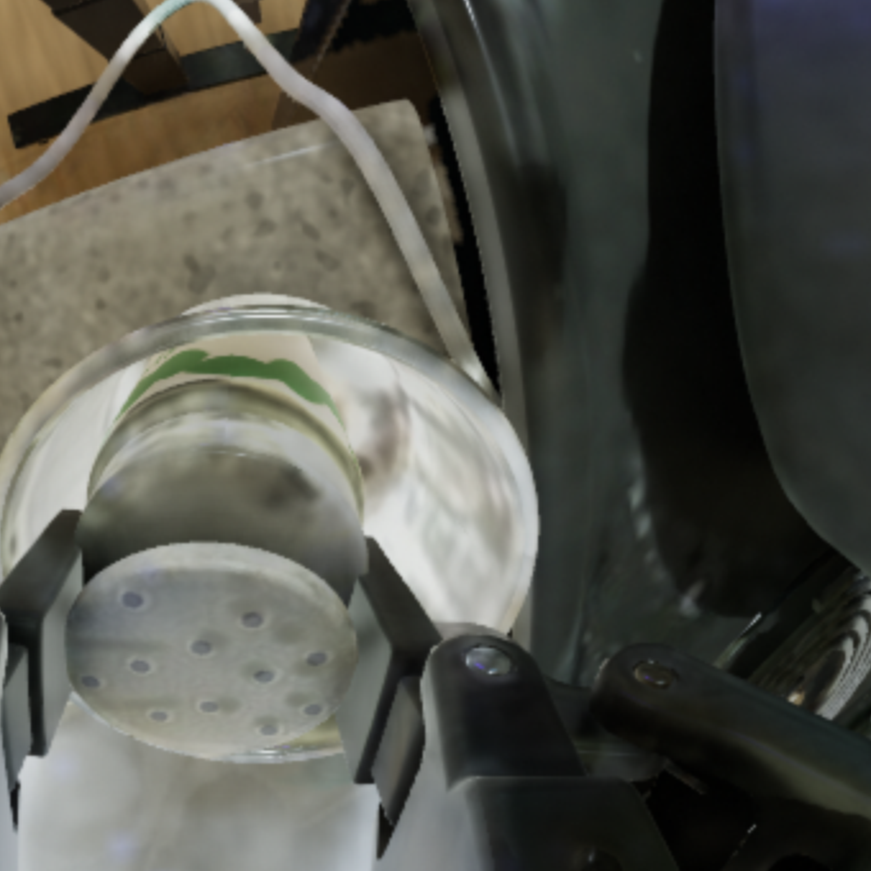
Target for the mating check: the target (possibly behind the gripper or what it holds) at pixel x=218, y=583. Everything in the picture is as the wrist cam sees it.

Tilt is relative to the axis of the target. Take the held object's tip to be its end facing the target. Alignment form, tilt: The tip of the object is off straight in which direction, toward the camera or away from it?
The tip is off straight by 3° toward the camera.
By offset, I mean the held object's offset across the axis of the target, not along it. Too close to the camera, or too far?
Too far.
